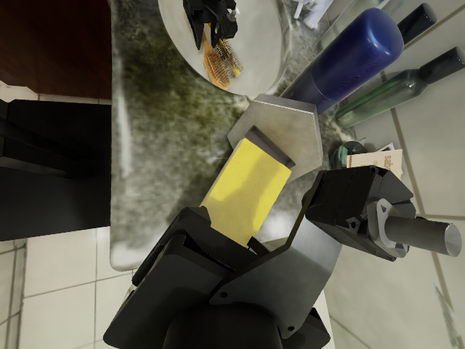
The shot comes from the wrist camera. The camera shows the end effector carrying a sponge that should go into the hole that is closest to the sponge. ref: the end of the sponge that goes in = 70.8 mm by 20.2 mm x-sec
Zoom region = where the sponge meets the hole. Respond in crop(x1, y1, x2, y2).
crop(160, 70, 350, 260)
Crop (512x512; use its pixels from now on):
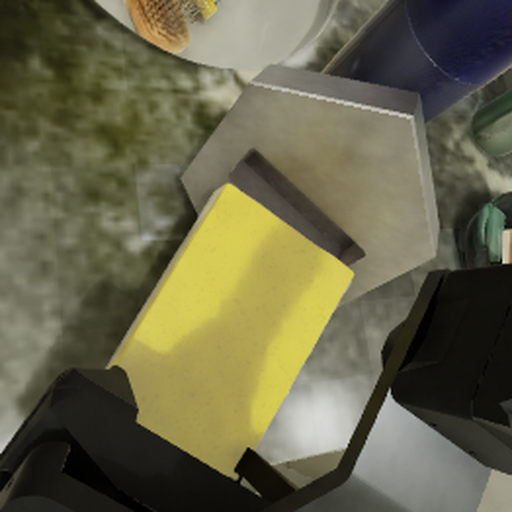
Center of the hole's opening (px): (295, 214)
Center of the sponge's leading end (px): (286, 229)
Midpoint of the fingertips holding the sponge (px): (172, 414)
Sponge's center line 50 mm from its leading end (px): (228, 326)
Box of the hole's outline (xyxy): [226, 146, 368, 274]
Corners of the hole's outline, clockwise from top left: (252, 146), (368, 254), (334, 274), (226, 176)
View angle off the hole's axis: 35°
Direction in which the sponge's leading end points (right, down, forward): [0.52, -0.85, 0.09]
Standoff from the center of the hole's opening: 13.4 mm
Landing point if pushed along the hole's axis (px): (294, 214)
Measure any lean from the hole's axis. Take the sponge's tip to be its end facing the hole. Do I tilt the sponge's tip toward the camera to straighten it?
No.
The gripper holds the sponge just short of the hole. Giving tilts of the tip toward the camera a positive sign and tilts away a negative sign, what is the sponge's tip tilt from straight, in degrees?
+35°
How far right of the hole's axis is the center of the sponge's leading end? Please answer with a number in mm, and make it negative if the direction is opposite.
-0.5
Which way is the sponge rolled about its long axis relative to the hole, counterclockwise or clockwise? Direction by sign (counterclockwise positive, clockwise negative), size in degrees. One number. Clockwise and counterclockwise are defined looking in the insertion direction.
-2
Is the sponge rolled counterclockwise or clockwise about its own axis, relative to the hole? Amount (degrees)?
Clockwise, 2°
